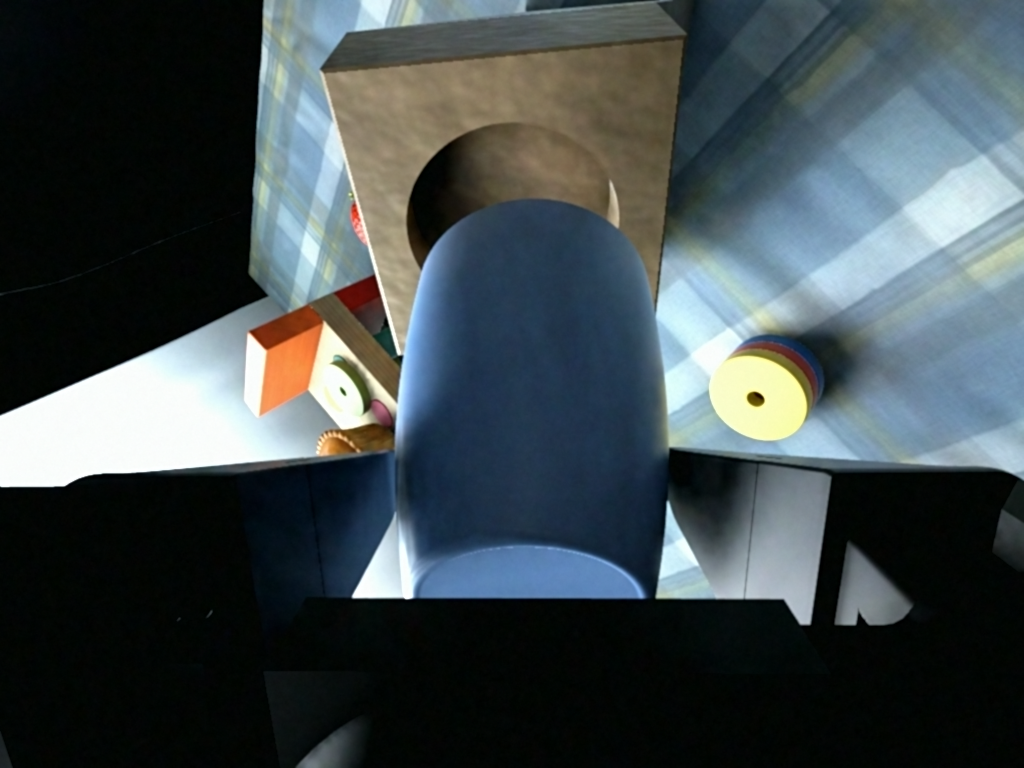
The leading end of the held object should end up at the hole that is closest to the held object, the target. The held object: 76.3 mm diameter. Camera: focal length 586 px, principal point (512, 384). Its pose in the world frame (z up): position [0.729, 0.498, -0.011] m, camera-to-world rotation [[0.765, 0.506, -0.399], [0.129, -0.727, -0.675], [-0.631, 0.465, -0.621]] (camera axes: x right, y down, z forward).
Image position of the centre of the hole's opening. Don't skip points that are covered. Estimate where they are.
(512, 231)

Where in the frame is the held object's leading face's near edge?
(526, 197)

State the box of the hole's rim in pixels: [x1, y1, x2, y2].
[406, 123, 618, 316]

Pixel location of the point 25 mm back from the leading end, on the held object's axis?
(532, 352)

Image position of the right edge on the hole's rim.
(618, 223)

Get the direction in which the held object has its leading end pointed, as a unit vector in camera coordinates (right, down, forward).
[0.03, -0.69, 0.73]

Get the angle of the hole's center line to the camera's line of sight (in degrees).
29

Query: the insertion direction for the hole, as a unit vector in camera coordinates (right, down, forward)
[-0.02, -0.68, 0.73]

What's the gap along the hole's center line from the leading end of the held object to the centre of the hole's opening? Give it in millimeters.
32.4 mm

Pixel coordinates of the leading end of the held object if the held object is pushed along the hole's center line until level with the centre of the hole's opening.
(528, 254)

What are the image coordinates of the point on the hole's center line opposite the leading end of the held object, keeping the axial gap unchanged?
(515, 280)

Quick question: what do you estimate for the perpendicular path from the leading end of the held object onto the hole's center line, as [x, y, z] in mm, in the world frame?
[-5.4, 8.5, 4.7]

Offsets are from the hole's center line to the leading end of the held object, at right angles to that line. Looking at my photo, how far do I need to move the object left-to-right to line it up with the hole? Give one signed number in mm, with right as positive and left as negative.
-5.3 mm

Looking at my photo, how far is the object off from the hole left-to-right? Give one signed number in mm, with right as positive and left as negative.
+5.3 mm

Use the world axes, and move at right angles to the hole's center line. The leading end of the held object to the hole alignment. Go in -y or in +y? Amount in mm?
8.5 mm +y

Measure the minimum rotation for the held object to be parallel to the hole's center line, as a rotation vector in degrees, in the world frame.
[-1, 3, 1]

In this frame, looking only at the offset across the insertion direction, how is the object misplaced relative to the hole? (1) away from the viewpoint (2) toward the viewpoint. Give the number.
1
